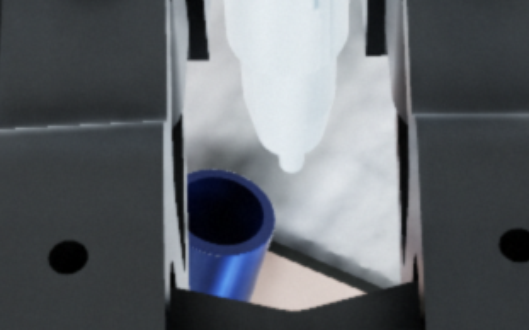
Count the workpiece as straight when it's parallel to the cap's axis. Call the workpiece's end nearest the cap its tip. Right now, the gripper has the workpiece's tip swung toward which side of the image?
Right

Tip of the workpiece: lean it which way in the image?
Left

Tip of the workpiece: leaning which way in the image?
Right

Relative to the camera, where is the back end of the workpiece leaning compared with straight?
Toward the camera

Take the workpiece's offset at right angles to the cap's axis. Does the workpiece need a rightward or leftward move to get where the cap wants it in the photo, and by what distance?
Leftward, 7.0 mm

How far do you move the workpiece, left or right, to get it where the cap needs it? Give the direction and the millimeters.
7.0 mm left

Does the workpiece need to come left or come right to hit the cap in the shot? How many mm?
Left, 7.0 mm

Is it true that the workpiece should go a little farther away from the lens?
Yes

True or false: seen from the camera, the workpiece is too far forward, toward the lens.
True
